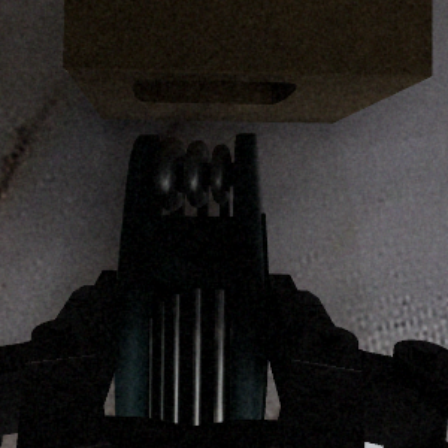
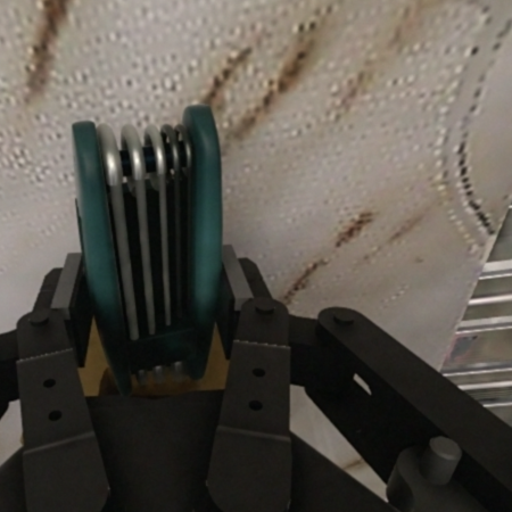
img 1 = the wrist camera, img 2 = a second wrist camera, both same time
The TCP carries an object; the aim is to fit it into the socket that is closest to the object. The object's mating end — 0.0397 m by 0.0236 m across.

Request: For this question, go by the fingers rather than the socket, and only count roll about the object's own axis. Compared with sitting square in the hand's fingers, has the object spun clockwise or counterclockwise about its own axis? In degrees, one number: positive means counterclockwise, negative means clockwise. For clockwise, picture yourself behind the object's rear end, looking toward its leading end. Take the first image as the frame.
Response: 12
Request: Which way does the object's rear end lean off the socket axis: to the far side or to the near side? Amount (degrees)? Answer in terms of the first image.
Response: 1° to the near side
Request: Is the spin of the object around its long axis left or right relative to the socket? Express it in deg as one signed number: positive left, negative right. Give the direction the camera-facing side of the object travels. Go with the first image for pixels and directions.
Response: 16
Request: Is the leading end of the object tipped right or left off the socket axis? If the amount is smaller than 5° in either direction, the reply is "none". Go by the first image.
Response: none
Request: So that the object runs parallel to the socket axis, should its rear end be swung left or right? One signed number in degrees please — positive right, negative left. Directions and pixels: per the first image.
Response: 1
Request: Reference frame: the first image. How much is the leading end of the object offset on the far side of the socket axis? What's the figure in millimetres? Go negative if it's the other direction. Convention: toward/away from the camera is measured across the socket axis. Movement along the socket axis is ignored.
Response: 0.4
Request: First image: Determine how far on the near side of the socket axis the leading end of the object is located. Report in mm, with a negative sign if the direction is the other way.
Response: -0.4
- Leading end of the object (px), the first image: (196, 134)
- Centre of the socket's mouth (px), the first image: (212, 93)
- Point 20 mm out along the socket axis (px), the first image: (211, 162)
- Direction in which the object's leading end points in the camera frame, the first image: [0.02, -1.00, 0.03]
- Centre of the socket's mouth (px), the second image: (149, 393)
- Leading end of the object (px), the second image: (158, 376)
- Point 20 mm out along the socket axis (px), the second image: (146, 366)
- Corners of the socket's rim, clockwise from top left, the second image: (102, 366), (200, 366), (203, 424), (94, 423)
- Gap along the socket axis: 11.9 mm
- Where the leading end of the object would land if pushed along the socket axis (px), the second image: (159, 392)
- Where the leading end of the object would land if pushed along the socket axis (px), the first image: (197, 93)
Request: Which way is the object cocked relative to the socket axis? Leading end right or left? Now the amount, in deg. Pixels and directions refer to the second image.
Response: 1° left
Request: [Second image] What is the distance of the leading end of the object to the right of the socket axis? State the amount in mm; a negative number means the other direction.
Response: 4.4
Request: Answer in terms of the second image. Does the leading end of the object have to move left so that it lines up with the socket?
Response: Yes
